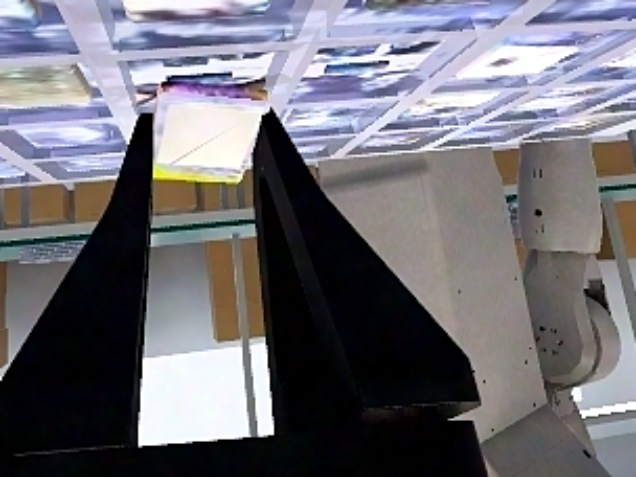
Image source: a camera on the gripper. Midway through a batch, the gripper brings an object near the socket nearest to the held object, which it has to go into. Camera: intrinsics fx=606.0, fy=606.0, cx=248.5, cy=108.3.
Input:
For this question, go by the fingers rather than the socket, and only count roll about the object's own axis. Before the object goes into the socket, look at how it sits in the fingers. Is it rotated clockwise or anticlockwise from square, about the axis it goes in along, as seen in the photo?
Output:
It's rotated clockwise from square.

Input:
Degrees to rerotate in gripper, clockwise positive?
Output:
-6.6°

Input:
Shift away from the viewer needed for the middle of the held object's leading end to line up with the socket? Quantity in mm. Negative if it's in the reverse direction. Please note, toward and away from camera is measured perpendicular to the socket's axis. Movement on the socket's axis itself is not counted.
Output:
-6.8

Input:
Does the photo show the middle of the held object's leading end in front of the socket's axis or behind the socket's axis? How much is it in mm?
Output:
6.8 mm behind

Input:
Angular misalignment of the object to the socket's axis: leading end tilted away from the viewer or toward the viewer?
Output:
away

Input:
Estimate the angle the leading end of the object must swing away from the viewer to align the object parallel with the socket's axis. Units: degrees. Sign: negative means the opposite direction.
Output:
-27.9

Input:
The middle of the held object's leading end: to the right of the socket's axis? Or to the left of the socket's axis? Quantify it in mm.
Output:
0.8 mm left

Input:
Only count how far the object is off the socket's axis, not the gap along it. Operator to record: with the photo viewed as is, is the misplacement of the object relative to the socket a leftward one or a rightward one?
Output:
Leftward

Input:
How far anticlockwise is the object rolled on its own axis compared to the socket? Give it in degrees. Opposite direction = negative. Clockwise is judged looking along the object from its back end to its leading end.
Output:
-11.6

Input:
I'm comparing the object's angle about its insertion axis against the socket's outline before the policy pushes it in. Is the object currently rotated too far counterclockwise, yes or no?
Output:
No.
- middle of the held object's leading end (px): (203, 127)
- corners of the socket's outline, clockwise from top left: (116, 61), (291, 49), (265, 106), (135, 115)
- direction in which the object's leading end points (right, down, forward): [-0.11, -0.74, 0.67]
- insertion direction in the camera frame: [-0.10, -0.97, 0.24]
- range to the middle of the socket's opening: 14.9 cm
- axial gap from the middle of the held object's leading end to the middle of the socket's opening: 8.6 mm
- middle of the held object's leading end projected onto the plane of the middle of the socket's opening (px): (200, 95)
